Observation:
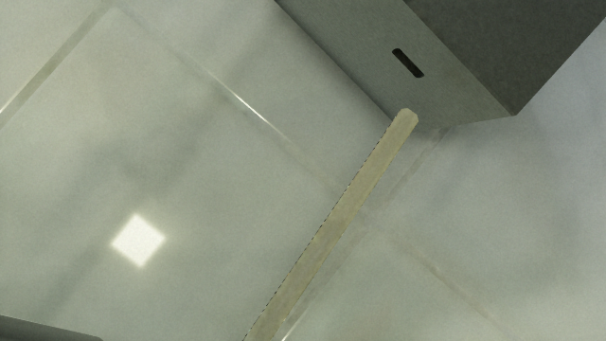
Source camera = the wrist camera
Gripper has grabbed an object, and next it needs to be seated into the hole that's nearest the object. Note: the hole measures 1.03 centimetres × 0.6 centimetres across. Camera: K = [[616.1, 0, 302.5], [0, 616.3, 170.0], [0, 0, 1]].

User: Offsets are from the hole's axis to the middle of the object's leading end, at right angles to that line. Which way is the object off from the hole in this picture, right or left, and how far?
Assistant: Right, 9 mm

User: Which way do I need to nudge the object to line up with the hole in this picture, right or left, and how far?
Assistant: Left, 9 mm

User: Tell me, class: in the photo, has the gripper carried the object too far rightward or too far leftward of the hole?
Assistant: It has carried it too far rightward.

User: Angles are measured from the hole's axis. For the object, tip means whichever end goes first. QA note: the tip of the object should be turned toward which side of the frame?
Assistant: Right

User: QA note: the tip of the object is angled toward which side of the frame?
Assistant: Left
